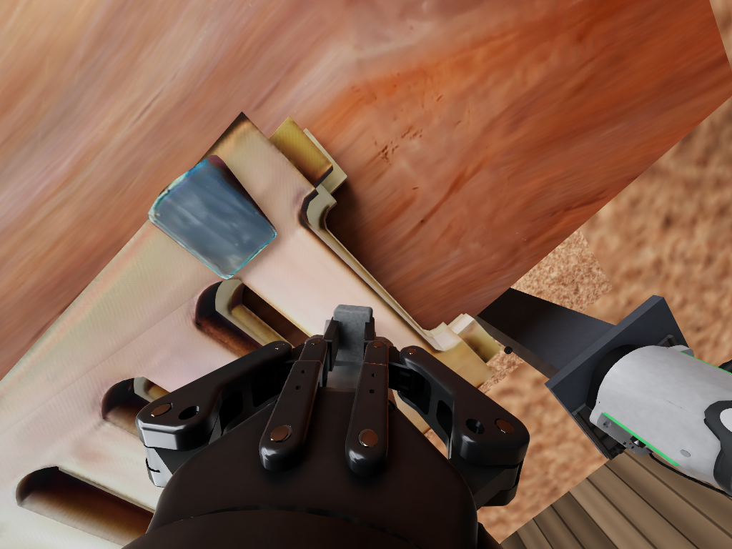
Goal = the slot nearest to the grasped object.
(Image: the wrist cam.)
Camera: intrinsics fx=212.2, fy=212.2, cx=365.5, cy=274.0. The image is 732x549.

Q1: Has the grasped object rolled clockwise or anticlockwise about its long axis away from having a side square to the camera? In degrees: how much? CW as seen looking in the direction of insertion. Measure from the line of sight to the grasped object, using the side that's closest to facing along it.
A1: clockwise, 10°
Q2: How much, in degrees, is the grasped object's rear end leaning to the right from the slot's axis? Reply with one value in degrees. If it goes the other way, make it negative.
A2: 0
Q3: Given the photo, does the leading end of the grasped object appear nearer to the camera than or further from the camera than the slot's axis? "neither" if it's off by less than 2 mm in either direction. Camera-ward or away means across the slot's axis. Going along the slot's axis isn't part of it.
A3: neither
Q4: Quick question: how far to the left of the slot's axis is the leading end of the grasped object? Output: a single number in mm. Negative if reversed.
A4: +0.1
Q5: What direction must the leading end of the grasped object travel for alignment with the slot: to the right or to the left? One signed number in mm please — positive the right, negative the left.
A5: +0.1
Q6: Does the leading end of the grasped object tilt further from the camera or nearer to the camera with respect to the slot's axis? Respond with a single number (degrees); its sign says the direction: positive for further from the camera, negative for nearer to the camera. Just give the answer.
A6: +1
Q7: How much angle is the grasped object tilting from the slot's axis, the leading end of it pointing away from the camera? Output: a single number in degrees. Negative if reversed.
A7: +1
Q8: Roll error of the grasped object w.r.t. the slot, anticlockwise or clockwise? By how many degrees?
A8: clockwise, 13°
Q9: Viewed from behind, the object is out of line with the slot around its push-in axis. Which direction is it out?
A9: Clockwise
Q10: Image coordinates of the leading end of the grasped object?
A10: (352, 358)
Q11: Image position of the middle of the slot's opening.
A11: (352, 360)
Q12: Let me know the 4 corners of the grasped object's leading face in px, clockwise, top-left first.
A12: (337, 352), (370, 355), (368, 365), (333, 361)
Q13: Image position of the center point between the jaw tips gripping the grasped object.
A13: (352, 328)
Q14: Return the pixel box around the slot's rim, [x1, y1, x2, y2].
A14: [332, 354, 372, 366]
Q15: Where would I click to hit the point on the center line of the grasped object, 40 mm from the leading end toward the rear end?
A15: (353, 310)
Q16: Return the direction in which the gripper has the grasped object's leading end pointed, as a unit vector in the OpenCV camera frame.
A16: [-0.03, 0.97, 0.23]
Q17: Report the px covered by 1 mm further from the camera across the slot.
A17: 0.8
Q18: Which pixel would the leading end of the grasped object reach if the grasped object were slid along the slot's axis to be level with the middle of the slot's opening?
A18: (352, 359)
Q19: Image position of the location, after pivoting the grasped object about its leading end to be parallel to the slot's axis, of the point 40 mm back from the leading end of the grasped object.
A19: (353, 309)
